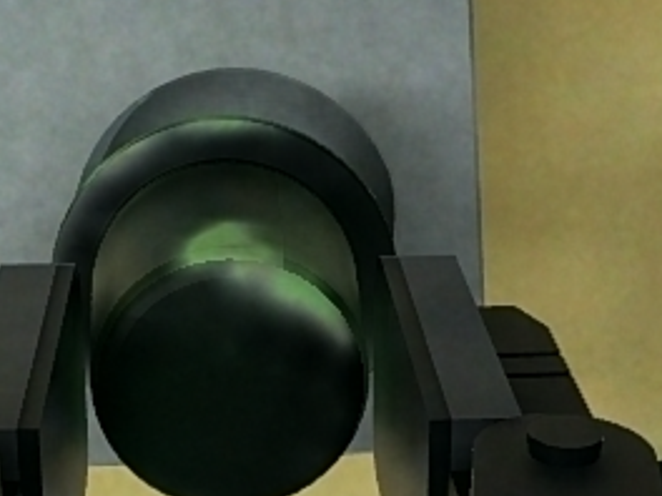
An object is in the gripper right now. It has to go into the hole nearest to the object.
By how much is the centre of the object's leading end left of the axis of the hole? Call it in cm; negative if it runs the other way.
0.0
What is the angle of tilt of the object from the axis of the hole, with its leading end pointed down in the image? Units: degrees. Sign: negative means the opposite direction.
-10
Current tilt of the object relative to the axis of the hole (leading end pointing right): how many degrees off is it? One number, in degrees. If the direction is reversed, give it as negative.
-5
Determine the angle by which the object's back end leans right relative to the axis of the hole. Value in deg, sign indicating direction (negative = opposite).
+5
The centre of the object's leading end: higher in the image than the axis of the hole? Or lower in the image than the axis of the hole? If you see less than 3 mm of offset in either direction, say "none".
none
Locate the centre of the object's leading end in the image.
(224, 283)
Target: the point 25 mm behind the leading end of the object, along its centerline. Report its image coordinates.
(229, 374)
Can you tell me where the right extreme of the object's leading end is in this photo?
(397, 281)
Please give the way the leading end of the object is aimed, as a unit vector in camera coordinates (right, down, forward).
[-0.01, -0.32, 0.95]
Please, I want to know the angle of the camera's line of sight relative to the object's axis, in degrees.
18°
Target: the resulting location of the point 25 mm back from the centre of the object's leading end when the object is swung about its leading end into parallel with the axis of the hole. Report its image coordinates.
(205, 326)
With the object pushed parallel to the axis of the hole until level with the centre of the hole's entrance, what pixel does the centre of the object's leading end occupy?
(236, 254)
